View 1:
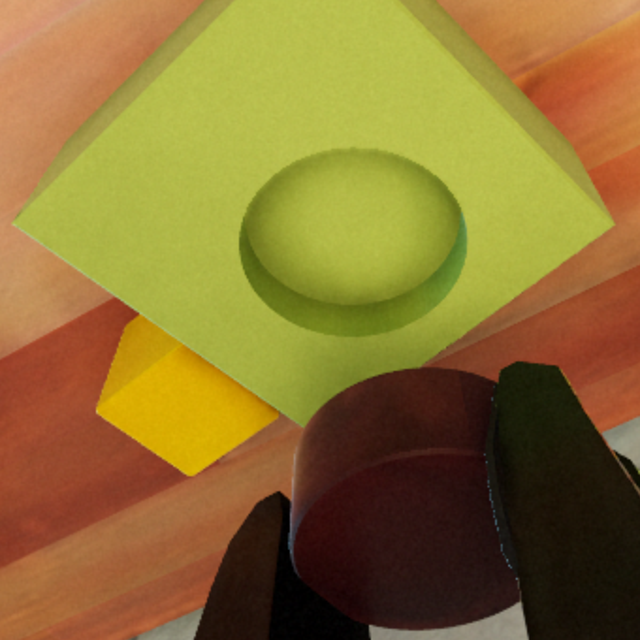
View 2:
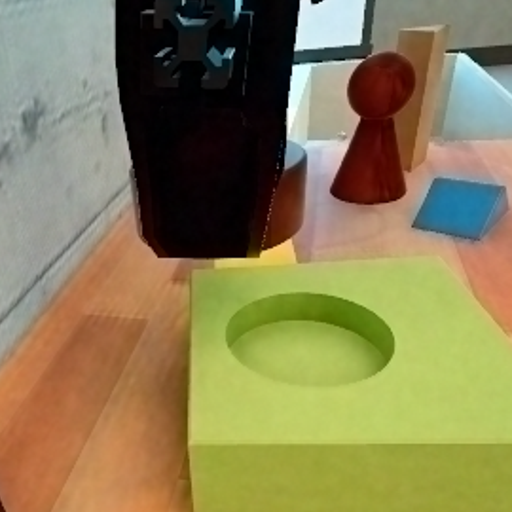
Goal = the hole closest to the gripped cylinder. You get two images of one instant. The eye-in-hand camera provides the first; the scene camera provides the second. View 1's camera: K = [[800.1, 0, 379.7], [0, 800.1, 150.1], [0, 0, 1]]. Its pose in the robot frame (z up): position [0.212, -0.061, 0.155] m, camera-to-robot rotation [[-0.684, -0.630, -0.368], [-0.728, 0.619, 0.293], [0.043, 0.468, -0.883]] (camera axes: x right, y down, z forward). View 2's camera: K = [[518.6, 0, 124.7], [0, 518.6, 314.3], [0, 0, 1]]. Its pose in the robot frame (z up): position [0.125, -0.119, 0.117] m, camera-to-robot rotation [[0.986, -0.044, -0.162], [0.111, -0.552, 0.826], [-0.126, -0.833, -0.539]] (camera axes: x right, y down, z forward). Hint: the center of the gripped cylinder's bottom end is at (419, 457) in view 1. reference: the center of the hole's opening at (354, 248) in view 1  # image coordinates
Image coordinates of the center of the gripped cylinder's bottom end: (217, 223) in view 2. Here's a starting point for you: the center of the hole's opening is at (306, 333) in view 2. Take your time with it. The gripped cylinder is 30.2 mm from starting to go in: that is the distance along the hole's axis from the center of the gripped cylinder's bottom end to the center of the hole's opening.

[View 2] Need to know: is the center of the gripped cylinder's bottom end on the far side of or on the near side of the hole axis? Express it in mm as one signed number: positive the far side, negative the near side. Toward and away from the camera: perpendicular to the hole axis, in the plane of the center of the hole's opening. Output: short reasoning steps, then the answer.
View 2: leading end at (217, 223), hole at (306, 333)
View 1: leading end at (419, 457), hole at (354, 248)
Let g be the gap along the axis, d the offset away from view 2's camera, and s the offset to the right in view 2
s ≈ -22.4 mm
In view 2 it looks 25.8 mm out along the axis: 0.82 g + 0.58 d + 0.06 s = 25.8
In view 1 it looks 9.8 mm across the axis (right is positive): -0.81 d - 0.59 s = 9.8
Solving: g = 30.1 mm, d = 4.2 mm
So: 4.2
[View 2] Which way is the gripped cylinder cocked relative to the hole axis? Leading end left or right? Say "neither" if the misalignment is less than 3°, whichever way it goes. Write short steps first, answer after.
Leading end at (217, 223)
10 mm back along its center line: (216, 184)
If it were straight, that would be at (216, 184)
The difference has a component of 0.4 px left
At about 4.23 px/mm, that's 0.4 / 4.23 = 0.1 mm
Its back end leans asin(0.1 / 10) = 1° that way, so its leading end points right
So: neither
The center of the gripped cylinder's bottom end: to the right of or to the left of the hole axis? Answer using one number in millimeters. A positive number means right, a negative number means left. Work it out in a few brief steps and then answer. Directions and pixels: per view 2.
Leading end at (217, 223), hole at (306, 333)
Gap along the axis ≈ 30.2 mm
Pushed straight in, it lands at (221, 322)
Its miss has a component of 85.3 px left
Scale that way ≈ 3.8 px/mm
Offset = 85.3 / 3.8 = 22.4 mm
So: -22.4
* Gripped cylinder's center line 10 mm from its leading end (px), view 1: (425, 511)
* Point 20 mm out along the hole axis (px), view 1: (355, 319)
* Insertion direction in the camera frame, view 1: [-0.04, -0.47, 0.88]
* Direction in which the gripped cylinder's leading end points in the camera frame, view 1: [-0.05, -0.47, 0.88]
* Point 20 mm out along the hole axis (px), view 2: (311, 266)
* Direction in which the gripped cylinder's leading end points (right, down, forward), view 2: [0.14, 0.83, 0.54]
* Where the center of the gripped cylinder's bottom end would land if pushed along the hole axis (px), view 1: (406, 333)
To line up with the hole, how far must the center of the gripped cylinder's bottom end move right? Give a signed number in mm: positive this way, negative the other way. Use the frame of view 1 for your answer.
-8.7
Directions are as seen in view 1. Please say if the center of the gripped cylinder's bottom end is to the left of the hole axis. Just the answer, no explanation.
No
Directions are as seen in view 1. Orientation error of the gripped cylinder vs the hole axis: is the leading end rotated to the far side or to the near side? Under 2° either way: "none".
none
